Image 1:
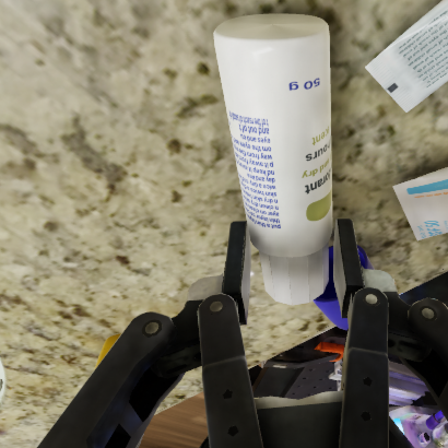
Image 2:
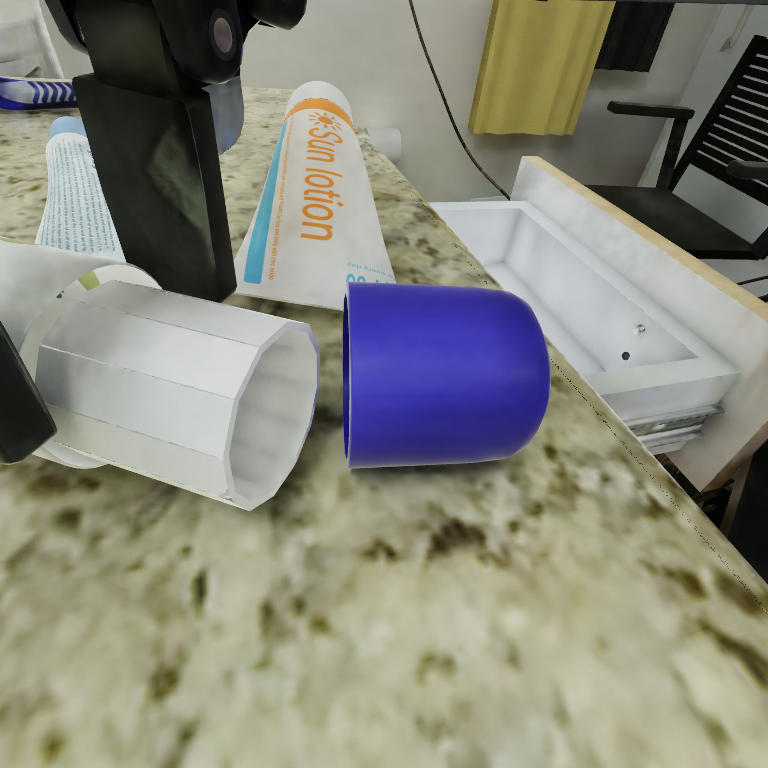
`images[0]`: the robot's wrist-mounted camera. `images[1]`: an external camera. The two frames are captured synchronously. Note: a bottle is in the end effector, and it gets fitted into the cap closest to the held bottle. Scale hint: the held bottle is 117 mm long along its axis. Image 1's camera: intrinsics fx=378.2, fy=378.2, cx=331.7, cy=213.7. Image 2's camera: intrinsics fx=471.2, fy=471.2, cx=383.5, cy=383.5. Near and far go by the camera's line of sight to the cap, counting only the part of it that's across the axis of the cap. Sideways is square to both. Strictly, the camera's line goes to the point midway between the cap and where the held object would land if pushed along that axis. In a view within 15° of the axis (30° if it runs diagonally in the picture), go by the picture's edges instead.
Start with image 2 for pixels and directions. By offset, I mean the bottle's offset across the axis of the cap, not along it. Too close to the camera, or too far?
Too close.
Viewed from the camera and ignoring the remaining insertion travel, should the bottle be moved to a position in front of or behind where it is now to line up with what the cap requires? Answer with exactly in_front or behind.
behind
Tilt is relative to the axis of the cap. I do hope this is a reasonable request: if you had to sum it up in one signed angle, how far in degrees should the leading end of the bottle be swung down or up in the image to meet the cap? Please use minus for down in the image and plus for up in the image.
+14°
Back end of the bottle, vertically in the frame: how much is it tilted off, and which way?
14°, up
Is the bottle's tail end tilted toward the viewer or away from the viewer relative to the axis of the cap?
away
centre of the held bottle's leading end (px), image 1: [296, 279]
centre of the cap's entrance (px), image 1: [334, 270]
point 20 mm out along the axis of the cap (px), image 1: [319, 248]
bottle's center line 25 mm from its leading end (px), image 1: [292, 242]
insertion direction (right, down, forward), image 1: [0.40, 0.66, 0.64]
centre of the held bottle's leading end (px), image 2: [280, 415]
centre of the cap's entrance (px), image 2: [346, 376]
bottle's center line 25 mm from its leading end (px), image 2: [155, 380]
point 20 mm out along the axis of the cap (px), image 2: [246, 376]
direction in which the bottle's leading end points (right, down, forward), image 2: [0.95, 0.24, -0.21]
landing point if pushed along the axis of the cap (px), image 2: [350, 414]
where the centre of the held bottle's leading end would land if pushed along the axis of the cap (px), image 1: [306, 291]
